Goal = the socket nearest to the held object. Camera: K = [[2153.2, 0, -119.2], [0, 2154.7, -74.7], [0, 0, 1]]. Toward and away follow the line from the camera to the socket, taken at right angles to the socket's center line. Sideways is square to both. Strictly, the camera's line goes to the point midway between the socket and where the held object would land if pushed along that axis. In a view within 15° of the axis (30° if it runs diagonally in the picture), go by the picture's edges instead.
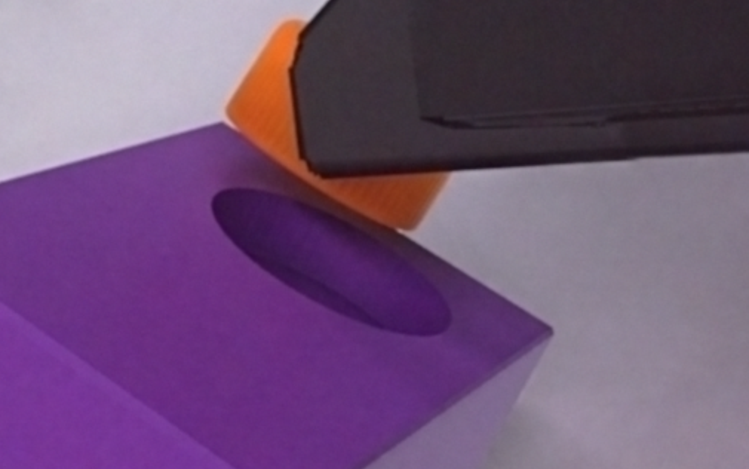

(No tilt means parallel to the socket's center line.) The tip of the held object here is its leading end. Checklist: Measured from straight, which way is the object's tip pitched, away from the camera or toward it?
The tip is pitched 8° toward the camera.
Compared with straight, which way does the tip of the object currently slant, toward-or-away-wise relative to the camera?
Toward the camera
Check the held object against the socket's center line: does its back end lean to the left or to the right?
right
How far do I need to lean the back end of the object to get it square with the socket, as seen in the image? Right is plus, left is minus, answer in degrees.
-5°
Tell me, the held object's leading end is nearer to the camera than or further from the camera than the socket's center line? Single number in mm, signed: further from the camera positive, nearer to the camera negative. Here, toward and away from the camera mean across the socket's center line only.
+9.6
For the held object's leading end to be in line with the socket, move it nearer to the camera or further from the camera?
nearer
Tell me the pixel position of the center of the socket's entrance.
(330, 258)
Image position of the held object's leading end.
(319, 169)
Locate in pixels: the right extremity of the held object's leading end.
(415, 230)
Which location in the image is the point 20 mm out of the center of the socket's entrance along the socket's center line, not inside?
(430, 69)
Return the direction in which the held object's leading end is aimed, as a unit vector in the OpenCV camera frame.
[-0.50, 0.85, 0.16]
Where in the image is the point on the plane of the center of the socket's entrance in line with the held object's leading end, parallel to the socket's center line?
(300, 205)
